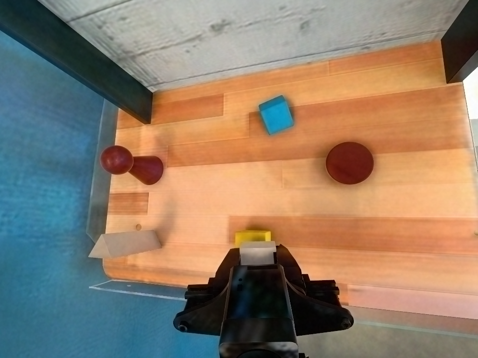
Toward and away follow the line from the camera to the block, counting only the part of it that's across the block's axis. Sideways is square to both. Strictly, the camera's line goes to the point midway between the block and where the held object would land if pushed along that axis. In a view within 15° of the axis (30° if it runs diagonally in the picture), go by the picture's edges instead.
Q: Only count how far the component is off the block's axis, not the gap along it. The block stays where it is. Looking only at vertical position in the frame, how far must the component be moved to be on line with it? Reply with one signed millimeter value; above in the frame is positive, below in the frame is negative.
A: +10 mm
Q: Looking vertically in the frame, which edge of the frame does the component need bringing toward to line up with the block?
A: The top edge
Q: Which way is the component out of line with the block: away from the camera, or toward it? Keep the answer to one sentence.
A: It is out of line toward the camera.
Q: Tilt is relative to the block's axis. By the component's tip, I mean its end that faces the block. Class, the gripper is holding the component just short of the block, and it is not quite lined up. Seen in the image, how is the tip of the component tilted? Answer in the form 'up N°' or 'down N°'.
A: up 20.1°
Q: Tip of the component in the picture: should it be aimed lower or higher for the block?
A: lower
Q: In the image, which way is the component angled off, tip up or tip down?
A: Tip up
